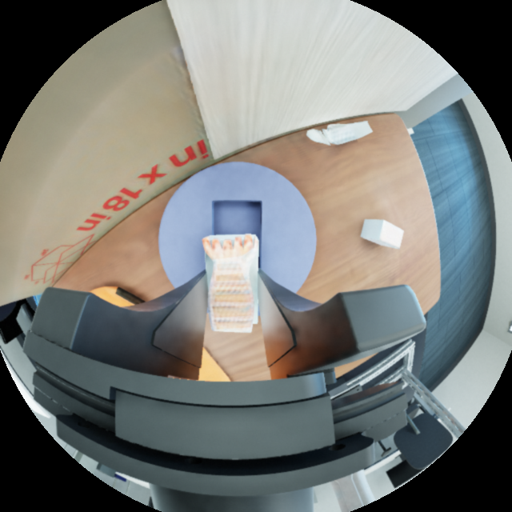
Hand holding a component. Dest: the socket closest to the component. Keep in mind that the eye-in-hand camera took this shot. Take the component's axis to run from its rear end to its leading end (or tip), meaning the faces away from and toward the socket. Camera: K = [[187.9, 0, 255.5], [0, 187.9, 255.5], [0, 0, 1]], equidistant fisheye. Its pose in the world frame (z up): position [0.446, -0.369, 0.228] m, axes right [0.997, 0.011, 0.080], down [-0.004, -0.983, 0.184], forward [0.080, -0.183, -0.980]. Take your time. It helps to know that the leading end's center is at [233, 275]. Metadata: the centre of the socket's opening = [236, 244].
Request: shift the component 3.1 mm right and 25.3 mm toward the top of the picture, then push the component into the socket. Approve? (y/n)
No. Tilt the component's rear end 4° toward the top of the picture, pivoting on its leading end. Then make that move, and guide it straight in.
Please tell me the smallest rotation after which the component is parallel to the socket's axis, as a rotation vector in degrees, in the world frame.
[-4, 0, 0]
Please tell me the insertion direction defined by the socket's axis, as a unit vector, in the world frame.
[0.00, 0.00, -1.00]
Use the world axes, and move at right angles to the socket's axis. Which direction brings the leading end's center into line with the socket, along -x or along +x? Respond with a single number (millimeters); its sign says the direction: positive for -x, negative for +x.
-2.9
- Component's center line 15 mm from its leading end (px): [232, 282]
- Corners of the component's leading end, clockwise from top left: [209, 235], [256, 234], [255, 310], [214, 311]
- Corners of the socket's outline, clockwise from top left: [212, 200], [262, 200], [260, 285], [213, 285]
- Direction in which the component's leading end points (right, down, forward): [-0.08, -0.25, 0.96]
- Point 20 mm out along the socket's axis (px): [236, 247]
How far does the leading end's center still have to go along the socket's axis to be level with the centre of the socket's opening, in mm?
Can't tell exactly from nearly end-on: probably 0 to 11 mm. A look from the side would help.
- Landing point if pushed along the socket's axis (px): [233, 274]
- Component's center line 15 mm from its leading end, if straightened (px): [232, 281]
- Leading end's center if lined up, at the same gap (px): [236, 244]
